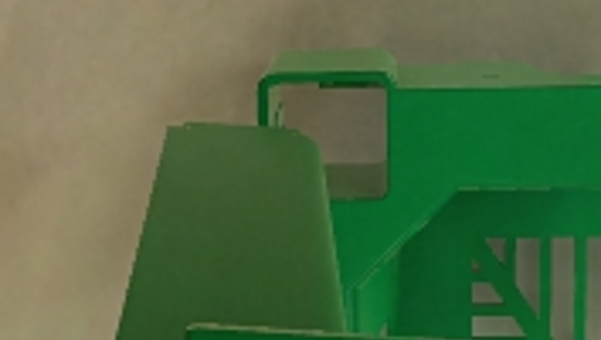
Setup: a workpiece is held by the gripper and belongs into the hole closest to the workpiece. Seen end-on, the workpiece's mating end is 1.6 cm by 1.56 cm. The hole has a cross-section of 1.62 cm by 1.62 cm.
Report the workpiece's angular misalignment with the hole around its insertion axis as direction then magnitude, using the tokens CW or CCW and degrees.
CW 6
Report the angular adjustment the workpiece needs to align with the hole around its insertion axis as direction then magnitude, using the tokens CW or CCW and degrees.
CCW 6
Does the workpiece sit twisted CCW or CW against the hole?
It sits twisted 6° CW.
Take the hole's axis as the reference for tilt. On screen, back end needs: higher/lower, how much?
Higher, 3°
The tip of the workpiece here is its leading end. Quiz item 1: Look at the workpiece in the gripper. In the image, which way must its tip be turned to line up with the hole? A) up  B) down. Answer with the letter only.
B
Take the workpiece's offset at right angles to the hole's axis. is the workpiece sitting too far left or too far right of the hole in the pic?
too far left
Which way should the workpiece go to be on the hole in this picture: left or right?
right
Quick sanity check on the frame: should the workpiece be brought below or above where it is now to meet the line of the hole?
Above
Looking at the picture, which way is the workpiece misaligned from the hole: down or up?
Down
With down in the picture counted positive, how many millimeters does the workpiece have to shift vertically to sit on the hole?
-3.6 mm
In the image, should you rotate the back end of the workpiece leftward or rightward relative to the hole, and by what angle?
Leftward, 4°
